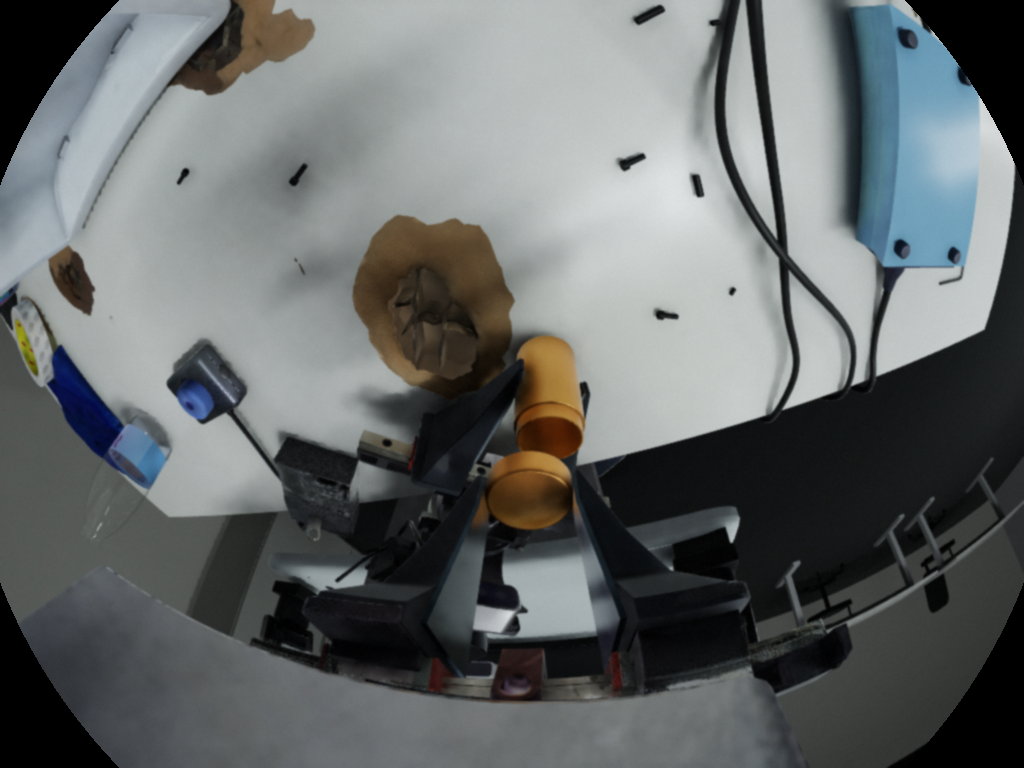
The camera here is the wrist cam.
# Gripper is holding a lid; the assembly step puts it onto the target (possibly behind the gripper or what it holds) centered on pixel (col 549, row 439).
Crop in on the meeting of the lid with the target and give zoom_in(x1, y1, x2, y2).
zoom_in(460, 340, 640, 520)
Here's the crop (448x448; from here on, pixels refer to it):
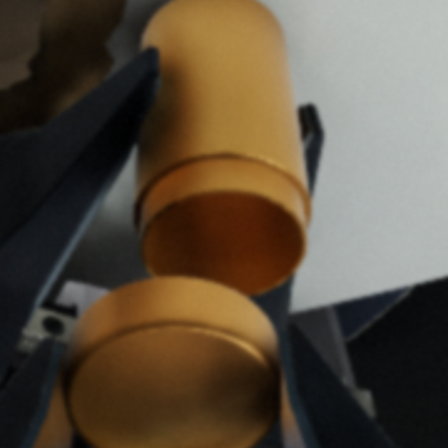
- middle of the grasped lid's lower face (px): (173, 358)
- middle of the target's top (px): (223, 248)
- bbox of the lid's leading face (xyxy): [67, 275, 278, 429]
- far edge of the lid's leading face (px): (176, 429)
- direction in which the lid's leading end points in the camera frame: [0.04, -0.47, 0.88]
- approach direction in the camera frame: [0.04, -0.64, 0.76]
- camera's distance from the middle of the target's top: 17.1 cm
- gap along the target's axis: 28 mm
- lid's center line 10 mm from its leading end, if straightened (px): (172, 412)
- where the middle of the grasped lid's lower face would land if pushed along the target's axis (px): (174, 229)
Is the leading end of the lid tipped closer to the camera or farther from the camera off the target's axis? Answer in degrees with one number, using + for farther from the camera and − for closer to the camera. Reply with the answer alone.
12.2
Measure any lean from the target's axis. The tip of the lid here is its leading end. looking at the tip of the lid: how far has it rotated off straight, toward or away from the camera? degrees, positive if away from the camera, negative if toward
+12.2°
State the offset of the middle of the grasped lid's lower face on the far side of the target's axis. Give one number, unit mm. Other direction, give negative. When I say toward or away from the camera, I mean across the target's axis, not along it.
-5
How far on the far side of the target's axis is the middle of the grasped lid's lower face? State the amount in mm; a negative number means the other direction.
-5
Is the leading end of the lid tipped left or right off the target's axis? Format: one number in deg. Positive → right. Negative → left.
-0.7
